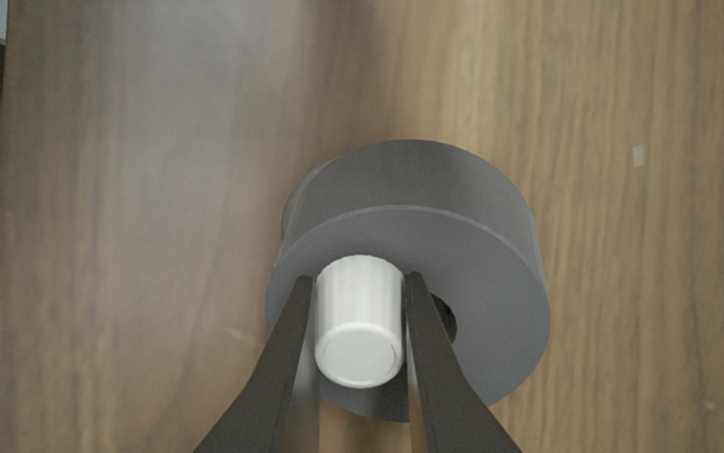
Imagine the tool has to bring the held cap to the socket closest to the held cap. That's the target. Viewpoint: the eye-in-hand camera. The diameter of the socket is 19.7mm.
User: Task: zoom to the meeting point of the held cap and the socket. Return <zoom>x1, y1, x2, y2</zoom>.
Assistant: <zoom>160, 90, 500, 430</zoom>
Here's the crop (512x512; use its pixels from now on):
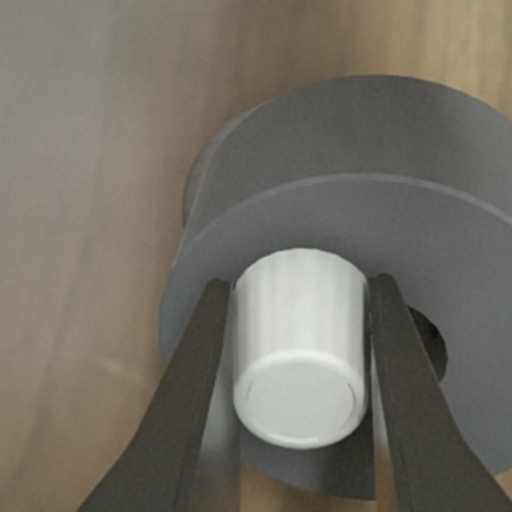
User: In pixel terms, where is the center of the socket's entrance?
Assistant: (368, 357)
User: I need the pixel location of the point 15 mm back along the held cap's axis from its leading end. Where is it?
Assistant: (301, 390)
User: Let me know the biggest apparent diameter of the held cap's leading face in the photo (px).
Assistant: 143 px
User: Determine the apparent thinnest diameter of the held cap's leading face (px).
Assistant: 110 px
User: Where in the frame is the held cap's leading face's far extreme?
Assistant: (298, 356)
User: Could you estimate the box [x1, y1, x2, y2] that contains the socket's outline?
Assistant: [290, 295, 448, 414]
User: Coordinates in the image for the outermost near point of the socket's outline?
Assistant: (377, 296)
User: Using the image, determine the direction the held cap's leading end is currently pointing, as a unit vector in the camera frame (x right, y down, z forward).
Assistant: [0.01, -0.56, 0.83]
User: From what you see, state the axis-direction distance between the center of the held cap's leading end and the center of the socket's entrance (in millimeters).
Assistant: 2.0 mm
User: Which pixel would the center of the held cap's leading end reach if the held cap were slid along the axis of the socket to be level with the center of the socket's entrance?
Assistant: (304, 293)
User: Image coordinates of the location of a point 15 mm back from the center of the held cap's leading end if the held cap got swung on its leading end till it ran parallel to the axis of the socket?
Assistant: (288, 389)
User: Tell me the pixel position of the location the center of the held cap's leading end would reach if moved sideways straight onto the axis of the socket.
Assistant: (367, 367)
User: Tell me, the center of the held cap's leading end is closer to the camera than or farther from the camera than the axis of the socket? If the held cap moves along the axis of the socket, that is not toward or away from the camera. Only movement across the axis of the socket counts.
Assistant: closer
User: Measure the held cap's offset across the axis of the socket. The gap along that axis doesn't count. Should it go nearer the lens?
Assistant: No
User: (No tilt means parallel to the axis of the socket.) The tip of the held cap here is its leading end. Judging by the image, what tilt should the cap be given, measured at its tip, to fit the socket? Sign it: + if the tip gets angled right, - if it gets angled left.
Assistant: 5°
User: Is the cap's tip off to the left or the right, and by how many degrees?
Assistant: The left, 5°
